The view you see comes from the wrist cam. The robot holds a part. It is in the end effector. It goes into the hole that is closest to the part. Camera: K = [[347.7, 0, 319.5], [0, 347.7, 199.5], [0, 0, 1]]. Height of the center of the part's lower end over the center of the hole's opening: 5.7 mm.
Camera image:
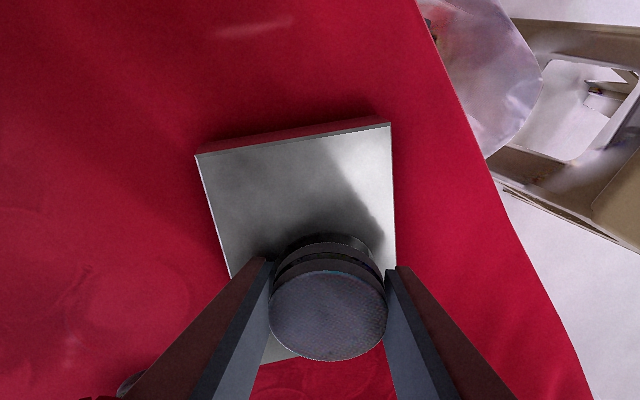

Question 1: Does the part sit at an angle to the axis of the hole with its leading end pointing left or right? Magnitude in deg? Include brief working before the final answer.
Leading end at (328, 287)
10 mm back along its center line: (327, 311)
If it were straight, that would be at (335, 310)
The difference has a component of 7.7 px left
At about 3.63 px/mm, that's 7.7 / 3.63 = 2.1 mm
Its rear end leans asin(2.1 / 10) = 12° that way, so its leading end points right
So: 12° right

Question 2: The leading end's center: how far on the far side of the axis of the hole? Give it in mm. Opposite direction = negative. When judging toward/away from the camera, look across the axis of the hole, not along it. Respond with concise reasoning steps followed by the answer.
Leading end at (328, 287), hole at (323, 278)
Gap along the axis ≈ 5.7 mm
Pushed straight in, it lands at (325, 276)
Its miss has a component of 1.7 px closer to the camera
Scale that way ≈ 2.55 px/mm
Offset = 1.7 / 2.55 = 0.7 mm
So: -0.7
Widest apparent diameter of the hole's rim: 108 px
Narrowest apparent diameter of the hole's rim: 87 px
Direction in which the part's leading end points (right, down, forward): [0.05, -0.44, 0.89]
